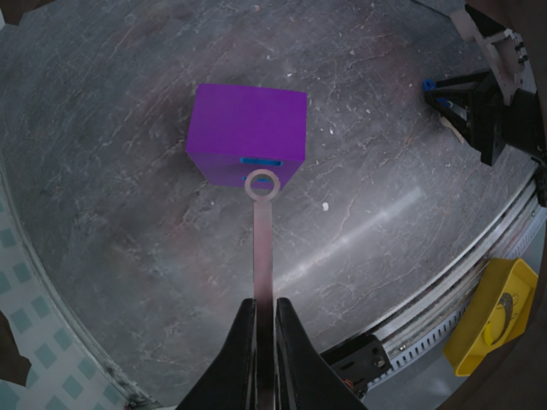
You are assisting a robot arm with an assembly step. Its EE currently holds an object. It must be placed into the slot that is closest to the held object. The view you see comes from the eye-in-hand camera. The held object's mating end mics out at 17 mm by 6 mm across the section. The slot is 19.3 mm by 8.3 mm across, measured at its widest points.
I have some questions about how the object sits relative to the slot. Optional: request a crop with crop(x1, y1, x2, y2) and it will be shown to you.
crop(200, 110, 360, 270)
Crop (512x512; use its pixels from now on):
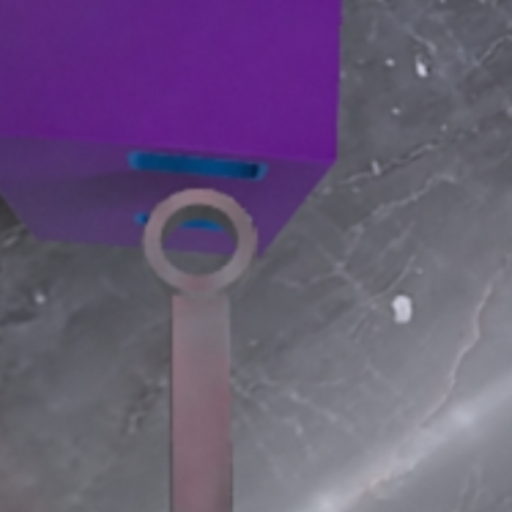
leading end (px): [198, 194]
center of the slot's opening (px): [197, 166]
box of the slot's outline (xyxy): [135, 152, 262, 179]
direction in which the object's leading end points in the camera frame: [-0.02, -0.95, 0.30]
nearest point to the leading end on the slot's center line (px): [194, 199]
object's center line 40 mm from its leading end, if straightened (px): [178, 462]
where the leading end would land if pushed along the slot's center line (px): [201, 160]

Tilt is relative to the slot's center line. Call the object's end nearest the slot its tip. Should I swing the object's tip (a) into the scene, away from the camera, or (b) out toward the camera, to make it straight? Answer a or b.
b

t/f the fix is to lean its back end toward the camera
false

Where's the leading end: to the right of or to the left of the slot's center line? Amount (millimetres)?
right, 0.6 mm

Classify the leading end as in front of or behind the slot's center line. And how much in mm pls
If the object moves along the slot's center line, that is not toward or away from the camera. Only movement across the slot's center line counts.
in front, 3.1 mm

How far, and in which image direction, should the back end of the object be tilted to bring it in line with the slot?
5° to the left

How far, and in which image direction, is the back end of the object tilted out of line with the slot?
5° to the right
